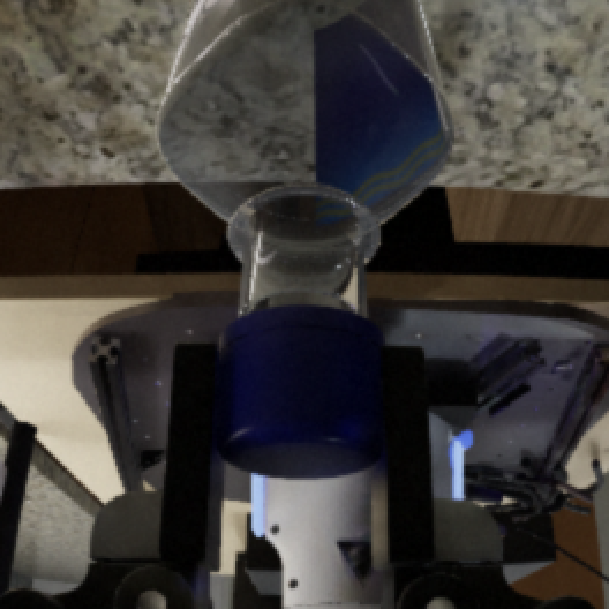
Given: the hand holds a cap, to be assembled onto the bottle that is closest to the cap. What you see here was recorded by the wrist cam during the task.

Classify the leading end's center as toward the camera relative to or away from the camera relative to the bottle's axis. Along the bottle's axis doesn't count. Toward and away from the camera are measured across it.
toward
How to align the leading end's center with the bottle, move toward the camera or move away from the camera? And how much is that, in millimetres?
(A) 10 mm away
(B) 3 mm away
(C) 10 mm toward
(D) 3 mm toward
B
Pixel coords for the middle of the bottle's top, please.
(302, 323)
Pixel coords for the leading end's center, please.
(302, 345)
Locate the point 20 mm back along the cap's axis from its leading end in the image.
(301, 450)
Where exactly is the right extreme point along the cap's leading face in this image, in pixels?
(384, 345)
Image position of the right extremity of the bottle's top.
(368, 324)
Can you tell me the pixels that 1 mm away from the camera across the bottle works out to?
2.7
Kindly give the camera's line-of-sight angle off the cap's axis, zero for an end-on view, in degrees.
64°
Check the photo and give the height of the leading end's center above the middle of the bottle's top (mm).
7 mm
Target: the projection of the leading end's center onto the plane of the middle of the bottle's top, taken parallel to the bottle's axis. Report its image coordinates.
(302, 313)
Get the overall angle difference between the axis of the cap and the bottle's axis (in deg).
3°
